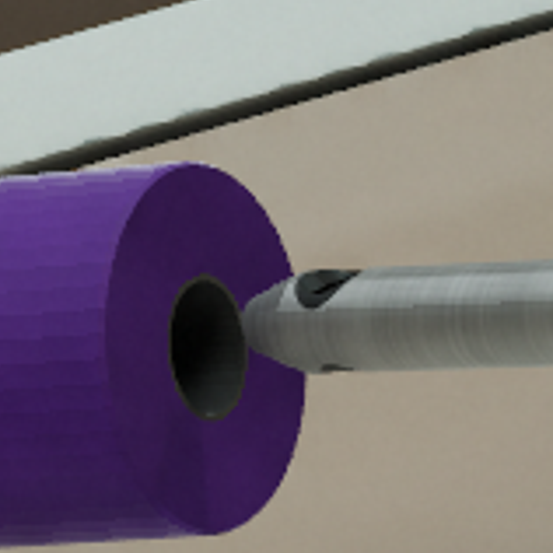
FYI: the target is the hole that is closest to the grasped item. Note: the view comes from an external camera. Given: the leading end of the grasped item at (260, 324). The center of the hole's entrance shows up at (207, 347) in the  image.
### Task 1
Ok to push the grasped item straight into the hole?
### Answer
No. Swing the grasped item's back end 15° further from the camera, pivoting on its leading end. Move the grasped item 1.5 mm toward the bottom of the picture and 4.1 mm further from the camera. Then slide it straight in.
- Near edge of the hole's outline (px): (170, 350)
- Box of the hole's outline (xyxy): [170, 280, 244, 415]
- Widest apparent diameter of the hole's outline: 135 px
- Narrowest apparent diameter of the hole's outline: 73 px
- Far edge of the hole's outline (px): (244, 345)
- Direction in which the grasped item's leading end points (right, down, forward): [-0.65, 0.03, 0.76]
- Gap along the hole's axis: 7.7 mm
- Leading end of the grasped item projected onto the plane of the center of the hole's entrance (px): (177, 330)
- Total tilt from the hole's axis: 15°
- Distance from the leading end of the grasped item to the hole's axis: 4.4 mm
